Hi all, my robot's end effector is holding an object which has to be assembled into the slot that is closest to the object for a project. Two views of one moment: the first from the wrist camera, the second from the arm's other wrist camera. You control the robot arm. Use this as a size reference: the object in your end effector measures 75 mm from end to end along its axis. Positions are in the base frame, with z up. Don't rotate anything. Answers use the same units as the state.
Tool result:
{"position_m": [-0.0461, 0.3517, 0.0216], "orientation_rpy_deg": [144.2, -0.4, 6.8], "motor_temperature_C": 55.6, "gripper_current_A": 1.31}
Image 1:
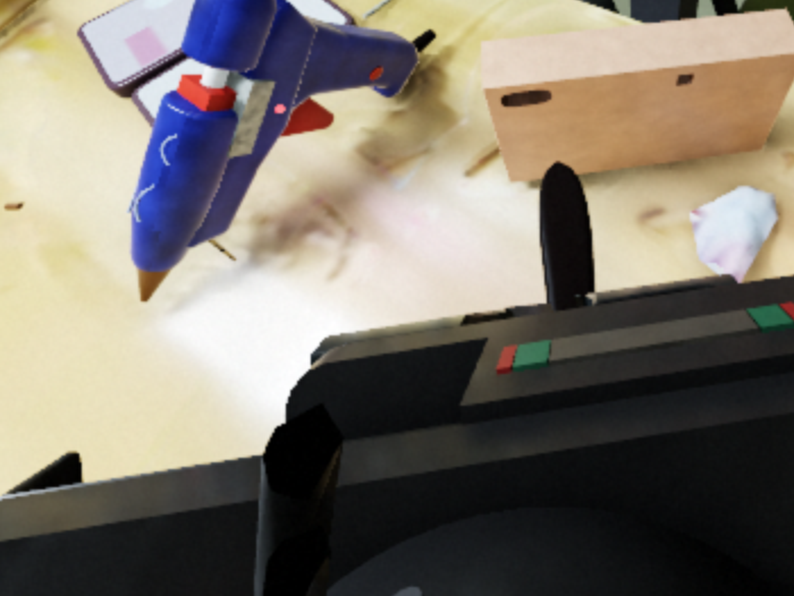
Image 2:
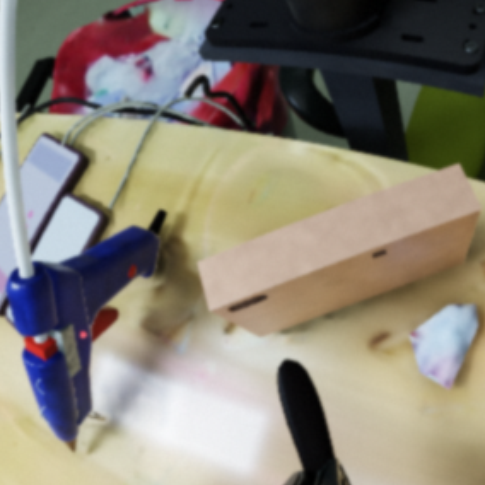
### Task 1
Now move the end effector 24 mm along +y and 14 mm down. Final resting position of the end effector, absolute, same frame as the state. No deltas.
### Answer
[-0.0461, 0.3757, 0.0076]
